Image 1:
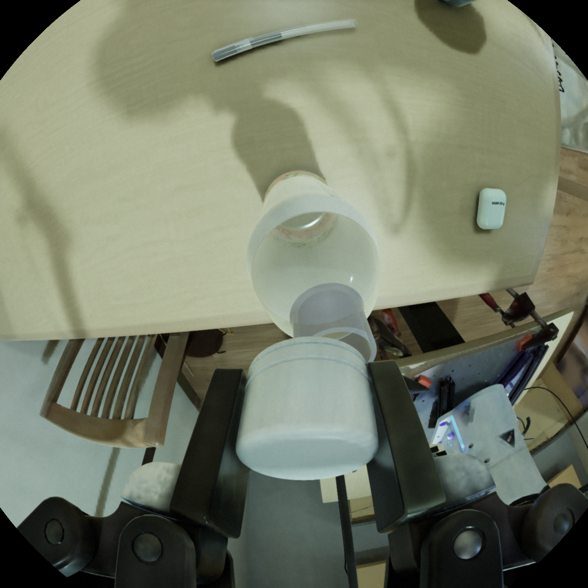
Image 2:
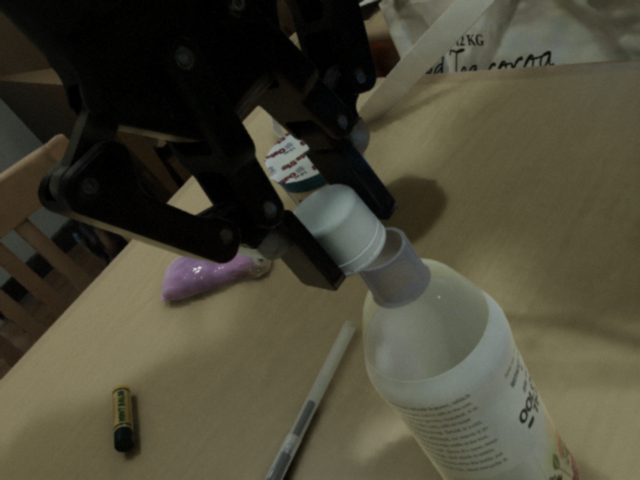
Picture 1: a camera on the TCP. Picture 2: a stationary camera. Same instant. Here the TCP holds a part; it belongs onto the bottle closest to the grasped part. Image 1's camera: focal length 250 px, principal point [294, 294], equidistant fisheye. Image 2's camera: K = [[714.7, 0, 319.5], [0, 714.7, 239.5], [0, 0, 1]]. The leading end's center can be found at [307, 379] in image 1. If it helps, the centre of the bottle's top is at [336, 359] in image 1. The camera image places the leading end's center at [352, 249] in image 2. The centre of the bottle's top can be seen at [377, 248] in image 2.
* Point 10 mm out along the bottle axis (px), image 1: [341, 386]
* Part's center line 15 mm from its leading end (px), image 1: [309, 429]
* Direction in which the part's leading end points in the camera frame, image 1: [0.02, -0.51, 0.86]
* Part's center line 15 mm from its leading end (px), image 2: [333, 224]
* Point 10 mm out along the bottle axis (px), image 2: [367, 231]
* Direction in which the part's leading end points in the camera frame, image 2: [0.52, 0.66, 0.54]
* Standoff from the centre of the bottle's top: 8.2 mm
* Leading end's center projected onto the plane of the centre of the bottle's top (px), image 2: [361, 263]
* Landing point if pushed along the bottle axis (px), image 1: [305, 356]
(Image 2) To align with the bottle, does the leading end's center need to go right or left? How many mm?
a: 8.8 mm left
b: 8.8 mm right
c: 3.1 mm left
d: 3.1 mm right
b
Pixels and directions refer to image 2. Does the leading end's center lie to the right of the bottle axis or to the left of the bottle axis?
Left
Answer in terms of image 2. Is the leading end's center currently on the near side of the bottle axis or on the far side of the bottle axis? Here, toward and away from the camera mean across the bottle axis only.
Near side
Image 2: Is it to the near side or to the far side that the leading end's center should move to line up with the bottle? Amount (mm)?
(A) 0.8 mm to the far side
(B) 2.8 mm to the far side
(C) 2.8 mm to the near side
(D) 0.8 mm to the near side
B
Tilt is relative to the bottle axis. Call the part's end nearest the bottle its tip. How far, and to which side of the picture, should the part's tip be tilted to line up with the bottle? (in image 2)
4° to the left
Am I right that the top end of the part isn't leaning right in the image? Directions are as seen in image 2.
Yes
